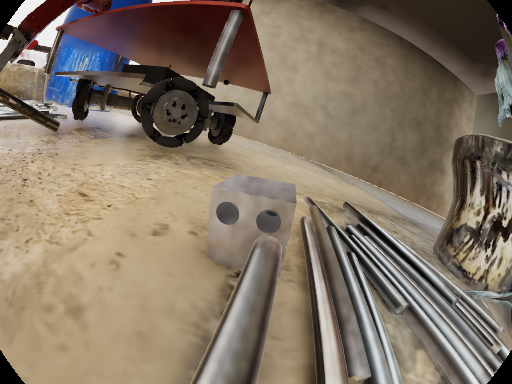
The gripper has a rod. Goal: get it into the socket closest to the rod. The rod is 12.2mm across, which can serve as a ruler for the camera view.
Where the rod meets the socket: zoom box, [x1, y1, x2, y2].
[210, 190, 350, 330]
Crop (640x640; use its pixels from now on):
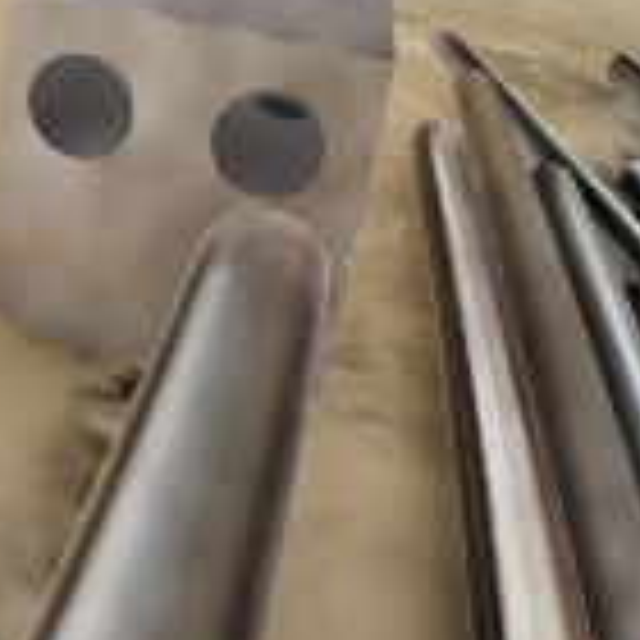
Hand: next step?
Tilt the rod's rear end 2 degrees closer to the camera, pivoting on its leading end. Shift the rod 0.0030 m left and 0.0022 m closer to the camera. Then slide it straight in.
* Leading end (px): x=263, y=262
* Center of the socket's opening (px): x=267, y=146
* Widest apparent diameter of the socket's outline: 115 px
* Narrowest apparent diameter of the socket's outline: 106 px
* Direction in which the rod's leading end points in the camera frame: [0.19, -0.24, 0.95]
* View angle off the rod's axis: 30 degrees
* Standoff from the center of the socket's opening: 0.0231 m
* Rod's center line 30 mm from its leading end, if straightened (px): x=206, y=468
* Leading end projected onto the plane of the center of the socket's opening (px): x=287, y=170
